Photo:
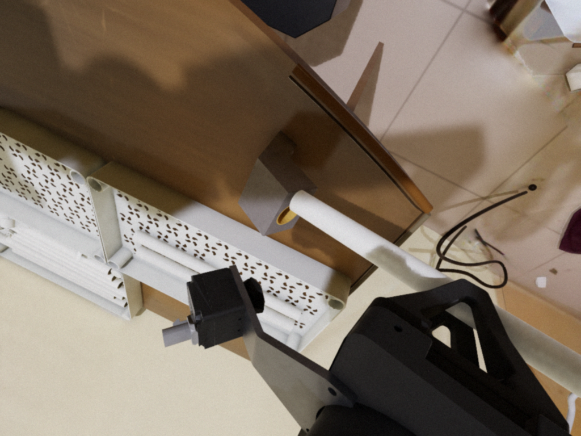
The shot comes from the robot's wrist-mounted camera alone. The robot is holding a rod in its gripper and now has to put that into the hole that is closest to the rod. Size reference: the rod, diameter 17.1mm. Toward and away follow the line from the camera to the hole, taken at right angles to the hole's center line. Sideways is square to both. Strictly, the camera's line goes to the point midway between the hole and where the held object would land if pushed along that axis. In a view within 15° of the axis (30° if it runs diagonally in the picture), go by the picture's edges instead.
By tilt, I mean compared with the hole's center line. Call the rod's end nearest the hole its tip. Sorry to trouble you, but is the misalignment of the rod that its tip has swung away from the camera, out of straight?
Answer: Yes
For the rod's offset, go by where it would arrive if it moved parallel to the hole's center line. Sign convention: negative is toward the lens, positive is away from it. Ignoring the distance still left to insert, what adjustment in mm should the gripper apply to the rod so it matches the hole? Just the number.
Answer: 17.1
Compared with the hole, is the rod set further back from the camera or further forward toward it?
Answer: Further forward
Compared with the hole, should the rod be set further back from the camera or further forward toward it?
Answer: Further back
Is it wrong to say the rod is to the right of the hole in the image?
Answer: No
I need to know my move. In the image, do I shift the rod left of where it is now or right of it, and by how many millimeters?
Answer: Left of it, 11.6 mm
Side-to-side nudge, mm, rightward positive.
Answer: -11.6 mm
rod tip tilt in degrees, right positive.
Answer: -15
